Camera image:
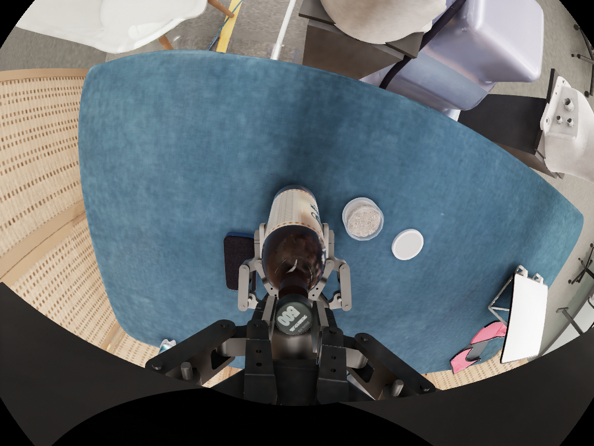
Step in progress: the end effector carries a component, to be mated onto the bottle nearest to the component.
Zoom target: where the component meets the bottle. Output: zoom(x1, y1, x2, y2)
zoom(240, 240, 340, 340)
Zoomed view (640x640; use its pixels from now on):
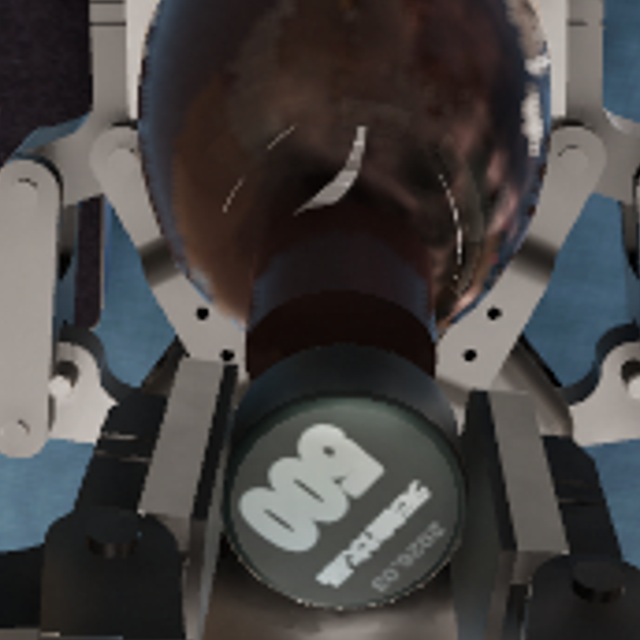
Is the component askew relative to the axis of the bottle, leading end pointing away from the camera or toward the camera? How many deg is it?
away, 22 deg
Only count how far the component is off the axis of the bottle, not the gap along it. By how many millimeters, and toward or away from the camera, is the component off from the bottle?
4.5 mm away from the camera.
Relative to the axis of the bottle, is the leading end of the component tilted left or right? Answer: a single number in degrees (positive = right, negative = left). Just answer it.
0
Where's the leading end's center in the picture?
[344, 449]
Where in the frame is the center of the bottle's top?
[340, 361]
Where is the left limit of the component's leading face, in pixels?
[228, 446]
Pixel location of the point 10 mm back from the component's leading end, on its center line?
[344, 485]
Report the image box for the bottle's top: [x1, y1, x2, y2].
[244, 290, 437, 427]
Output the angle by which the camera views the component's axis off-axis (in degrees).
25 deg
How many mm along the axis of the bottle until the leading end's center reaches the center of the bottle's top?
10.7 mm
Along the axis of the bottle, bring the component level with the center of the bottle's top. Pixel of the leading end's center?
[345, 387]
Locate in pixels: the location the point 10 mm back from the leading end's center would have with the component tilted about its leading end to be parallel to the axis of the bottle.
[344, 511]
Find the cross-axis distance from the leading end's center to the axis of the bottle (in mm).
4.6 mm
